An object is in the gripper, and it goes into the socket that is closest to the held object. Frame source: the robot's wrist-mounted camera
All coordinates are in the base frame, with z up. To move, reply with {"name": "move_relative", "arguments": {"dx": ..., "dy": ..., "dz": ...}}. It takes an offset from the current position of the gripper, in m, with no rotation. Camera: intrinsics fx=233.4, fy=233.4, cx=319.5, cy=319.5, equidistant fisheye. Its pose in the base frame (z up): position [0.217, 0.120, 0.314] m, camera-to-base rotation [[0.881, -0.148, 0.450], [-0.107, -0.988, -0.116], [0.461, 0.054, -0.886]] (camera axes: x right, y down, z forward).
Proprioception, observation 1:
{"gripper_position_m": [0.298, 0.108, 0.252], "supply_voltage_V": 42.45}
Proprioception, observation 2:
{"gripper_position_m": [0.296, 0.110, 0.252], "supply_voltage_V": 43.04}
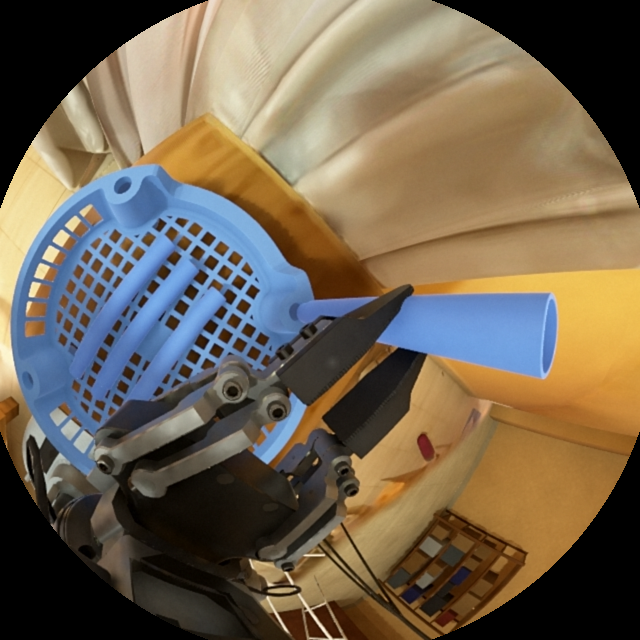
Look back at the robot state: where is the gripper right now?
[0.296, 0.110, 0.252]
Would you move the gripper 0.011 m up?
{"name": "move_relative", "arguments": {"dx": 0.000, "dy": 0.000, "dz": 0.011}}
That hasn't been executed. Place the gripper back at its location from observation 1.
{"name": "move_relative", "arguments": {"dx": 0.002, "dy": -0.002, "dz": 0.000}}
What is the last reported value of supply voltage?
43.04 V
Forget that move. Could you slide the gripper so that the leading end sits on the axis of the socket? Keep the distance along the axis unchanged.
{"name": "move_relative", "arguments": {"dx": -0.002, "dy": 0.001, "dz": 0.000}}
